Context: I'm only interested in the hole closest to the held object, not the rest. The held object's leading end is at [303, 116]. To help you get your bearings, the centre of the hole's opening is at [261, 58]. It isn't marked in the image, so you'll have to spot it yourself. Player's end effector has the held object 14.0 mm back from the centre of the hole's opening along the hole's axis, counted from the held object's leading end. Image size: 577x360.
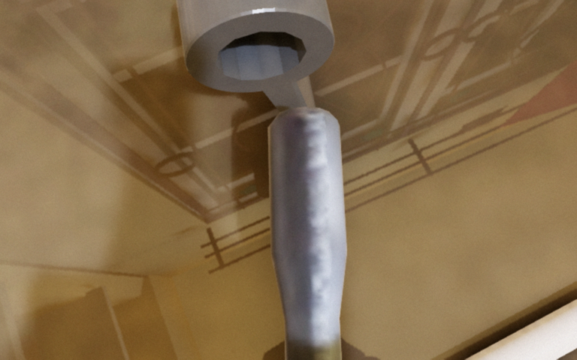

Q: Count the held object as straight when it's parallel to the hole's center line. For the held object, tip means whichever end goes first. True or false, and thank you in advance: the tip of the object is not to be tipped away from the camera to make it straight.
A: False

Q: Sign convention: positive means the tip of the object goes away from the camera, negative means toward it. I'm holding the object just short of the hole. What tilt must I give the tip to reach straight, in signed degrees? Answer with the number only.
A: 1.8

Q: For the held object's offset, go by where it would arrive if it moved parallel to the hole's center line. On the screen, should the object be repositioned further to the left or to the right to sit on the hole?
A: It should be repositioned further to the left.

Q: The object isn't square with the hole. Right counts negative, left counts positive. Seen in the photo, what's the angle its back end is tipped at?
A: 8.0°

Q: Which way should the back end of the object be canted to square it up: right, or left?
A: It should be canted right.

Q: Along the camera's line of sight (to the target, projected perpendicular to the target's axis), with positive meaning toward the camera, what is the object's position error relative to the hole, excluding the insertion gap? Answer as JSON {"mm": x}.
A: {"mm": -5.8}

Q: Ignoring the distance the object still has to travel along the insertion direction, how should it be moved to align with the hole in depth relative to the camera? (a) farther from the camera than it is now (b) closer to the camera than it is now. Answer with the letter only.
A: b

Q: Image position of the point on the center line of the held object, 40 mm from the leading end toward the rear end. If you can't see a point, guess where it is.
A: [311, 289]

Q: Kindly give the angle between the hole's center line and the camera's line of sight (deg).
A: 60.2°

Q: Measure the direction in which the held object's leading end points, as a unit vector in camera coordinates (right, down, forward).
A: [-0.04, -0.98, 0.21]

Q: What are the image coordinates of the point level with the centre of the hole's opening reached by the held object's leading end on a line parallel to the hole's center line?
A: [292, 64]
